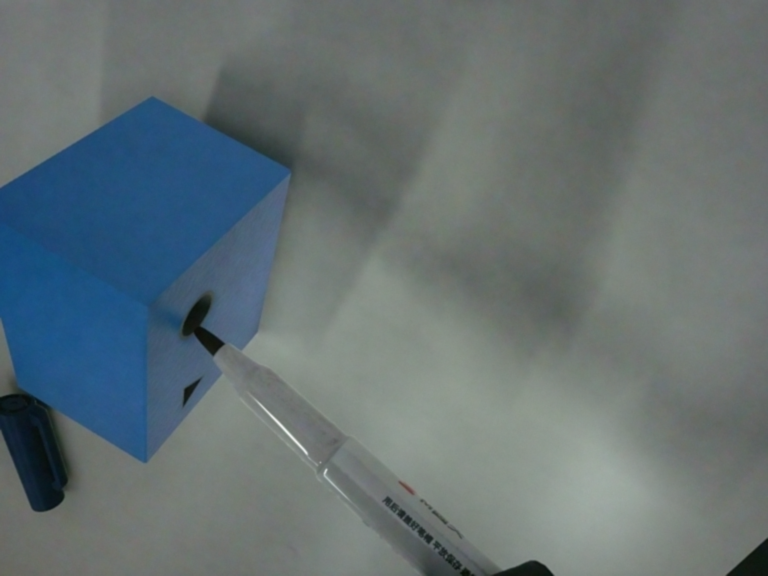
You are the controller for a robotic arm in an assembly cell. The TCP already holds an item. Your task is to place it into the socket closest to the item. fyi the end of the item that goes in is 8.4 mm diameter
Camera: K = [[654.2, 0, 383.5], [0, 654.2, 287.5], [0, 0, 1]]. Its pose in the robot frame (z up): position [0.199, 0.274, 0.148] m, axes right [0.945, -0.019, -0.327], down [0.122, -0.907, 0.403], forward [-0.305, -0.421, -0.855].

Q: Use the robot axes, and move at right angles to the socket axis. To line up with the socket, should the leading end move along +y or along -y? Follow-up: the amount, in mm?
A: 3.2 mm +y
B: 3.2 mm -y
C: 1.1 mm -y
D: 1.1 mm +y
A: A

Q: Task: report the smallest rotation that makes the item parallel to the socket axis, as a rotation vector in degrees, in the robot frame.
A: [3, 7, 9]

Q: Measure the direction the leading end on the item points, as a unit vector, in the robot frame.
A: [-0.83, 0.54, -0.14]

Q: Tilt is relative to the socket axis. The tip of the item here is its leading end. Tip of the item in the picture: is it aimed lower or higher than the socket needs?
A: higher

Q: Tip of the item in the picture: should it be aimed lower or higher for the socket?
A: lower

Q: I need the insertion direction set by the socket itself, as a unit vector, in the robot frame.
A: [-0.91, 0.40, 0.00]

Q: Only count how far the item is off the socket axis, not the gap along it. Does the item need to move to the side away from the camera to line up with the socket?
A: No

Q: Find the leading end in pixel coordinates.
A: (195, 328)

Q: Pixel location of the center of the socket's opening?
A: (197, 315)

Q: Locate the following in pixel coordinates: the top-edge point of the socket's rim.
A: (210, 294)

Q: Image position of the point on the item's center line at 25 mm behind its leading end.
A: (290, 415)

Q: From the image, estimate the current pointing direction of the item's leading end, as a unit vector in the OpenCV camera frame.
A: [-0.75, -0.64, 0.14]

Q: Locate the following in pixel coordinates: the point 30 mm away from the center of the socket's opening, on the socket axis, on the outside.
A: (334, 394)

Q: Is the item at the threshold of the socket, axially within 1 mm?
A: Yes

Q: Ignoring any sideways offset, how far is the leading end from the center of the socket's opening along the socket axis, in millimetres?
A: 0.2 mm

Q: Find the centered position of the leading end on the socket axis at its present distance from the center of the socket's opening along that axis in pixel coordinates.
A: (197, 315)

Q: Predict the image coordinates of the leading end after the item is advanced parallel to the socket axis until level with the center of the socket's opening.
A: (194, 327)
